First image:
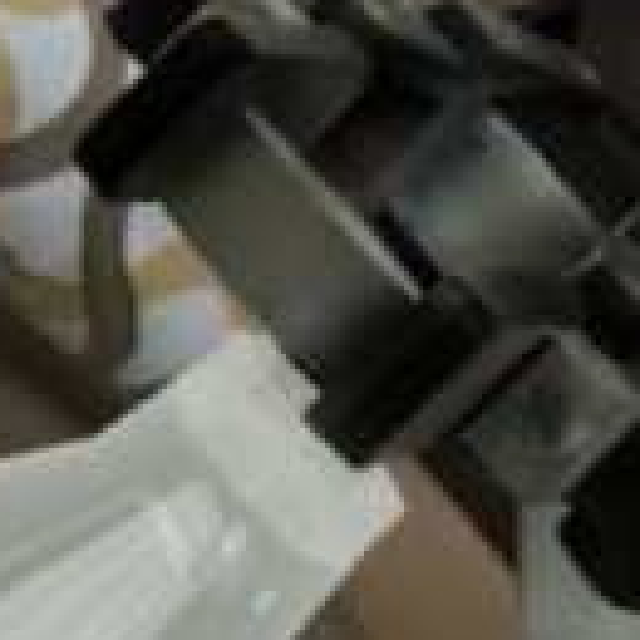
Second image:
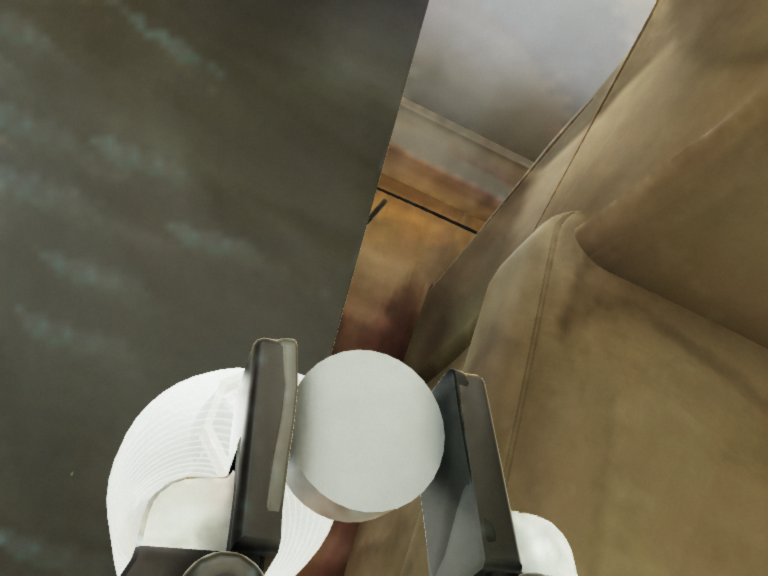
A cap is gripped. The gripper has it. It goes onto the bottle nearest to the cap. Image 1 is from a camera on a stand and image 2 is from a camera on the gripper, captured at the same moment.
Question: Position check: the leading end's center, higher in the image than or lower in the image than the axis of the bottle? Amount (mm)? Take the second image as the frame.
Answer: Lower, 3.5 mm

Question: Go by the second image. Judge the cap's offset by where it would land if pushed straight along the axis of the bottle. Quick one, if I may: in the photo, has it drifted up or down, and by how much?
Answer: Down, 3.5 mm

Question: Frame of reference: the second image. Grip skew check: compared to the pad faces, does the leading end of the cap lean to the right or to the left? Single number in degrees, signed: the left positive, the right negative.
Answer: 0

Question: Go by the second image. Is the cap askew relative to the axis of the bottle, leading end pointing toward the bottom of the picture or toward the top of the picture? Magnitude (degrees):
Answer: Up, 1°
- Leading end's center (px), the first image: [250, 287]
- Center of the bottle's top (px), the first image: [322, 419]
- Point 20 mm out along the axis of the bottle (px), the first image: [470, 280]
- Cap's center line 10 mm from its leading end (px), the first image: [324, 221]
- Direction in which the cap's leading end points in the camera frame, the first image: [-0.73, 0.67, -0.14]
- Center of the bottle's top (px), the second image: [269, 421]
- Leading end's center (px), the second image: [350, 442]
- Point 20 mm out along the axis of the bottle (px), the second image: [291, 387]
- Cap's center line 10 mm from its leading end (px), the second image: [366, 429]
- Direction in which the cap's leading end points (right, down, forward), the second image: [-0.33, 0.45, 0.83]
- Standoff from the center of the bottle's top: 2.8 mm
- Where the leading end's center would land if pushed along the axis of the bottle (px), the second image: [346, 446]
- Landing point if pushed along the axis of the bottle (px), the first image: [230, 306]
